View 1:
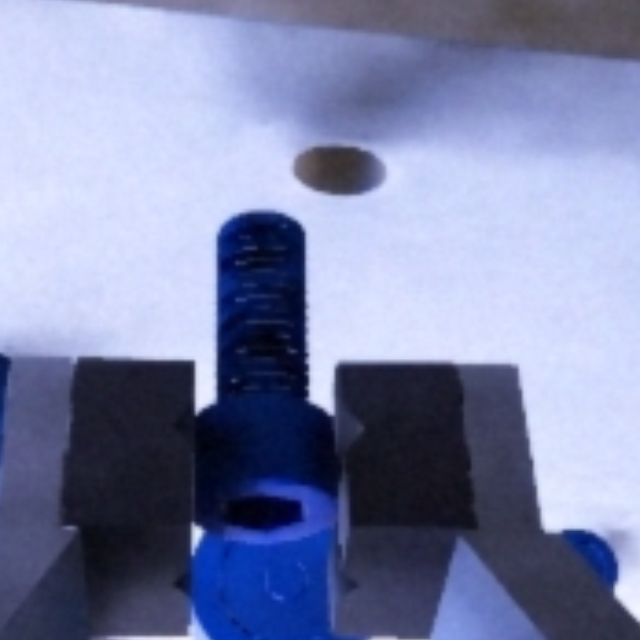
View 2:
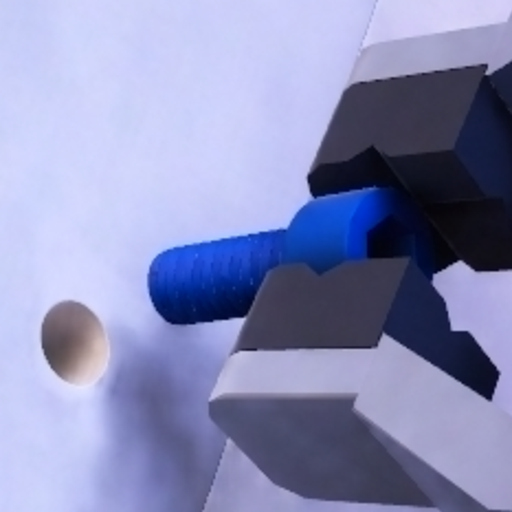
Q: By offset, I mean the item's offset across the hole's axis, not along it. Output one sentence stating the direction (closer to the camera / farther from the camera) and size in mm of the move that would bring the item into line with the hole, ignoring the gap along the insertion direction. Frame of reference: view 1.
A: Move it 3.3 mm farther from the camera.
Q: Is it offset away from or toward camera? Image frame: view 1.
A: Toward
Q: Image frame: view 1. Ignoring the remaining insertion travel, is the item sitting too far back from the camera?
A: No.
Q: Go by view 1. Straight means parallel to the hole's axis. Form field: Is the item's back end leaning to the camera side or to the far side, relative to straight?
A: The back end leans 7° to the camera side.
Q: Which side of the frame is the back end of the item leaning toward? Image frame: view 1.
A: Right
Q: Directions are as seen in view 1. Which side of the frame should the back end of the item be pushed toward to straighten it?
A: Left
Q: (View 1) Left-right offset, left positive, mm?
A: 6.7 mm
